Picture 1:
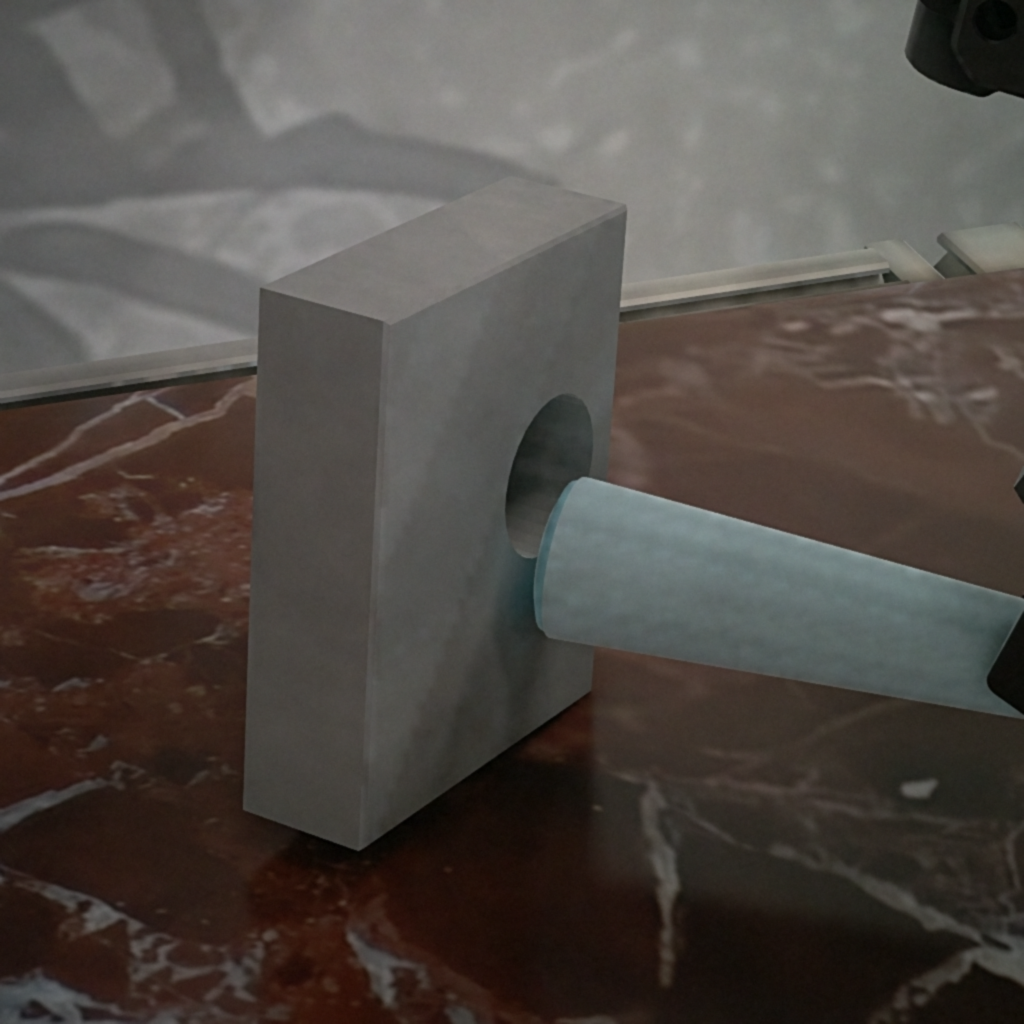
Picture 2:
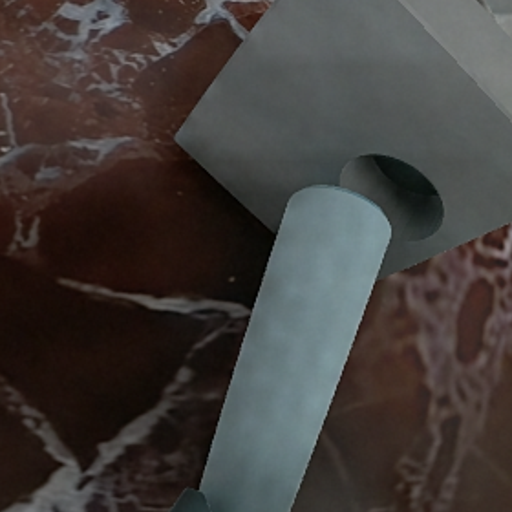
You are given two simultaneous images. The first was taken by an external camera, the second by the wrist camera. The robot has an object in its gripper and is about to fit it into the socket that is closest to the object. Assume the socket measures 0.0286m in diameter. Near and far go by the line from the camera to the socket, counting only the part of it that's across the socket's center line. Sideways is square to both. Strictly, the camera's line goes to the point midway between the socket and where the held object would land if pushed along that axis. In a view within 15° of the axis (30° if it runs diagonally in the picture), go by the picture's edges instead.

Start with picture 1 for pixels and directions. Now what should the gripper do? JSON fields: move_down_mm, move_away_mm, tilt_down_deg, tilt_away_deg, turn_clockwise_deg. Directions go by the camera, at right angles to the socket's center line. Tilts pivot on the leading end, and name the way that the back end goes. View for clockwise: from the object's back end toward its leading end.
{"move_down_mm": -12.5, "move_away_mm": 0.3, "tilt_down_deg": 4, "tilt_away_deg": -14, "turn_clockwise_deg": 0}
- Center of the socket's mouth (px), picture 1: [549, 475]
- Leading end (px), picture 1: [550, 553]
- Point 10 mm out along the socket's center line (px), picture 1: [601, 490]
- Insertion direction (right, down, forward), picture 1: [-0.85, -0.25, 0.46]
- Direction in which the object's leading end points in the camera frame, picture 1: [-0.95, -0.21, 0.24]
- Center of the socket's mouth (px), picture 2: [390, 200]
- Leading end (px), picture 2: [342, 211]
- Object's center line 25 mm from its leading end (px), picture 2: [313, 295]
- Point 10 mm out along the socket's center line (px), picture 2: [374, 226]
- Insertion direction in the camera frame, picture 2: [0.41, -0.64, 0.64]
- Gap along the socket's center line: 4.3 mm
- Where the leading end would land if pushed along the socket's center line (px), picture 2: [349, 200]
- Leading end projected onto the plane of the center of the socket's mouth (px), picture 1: [528, 546]
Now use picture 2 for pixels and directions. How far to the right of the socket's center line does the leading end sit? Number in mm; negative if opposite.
-8.8
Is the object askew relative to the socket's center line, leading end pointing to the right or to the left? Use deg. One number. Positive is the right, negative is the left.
-12
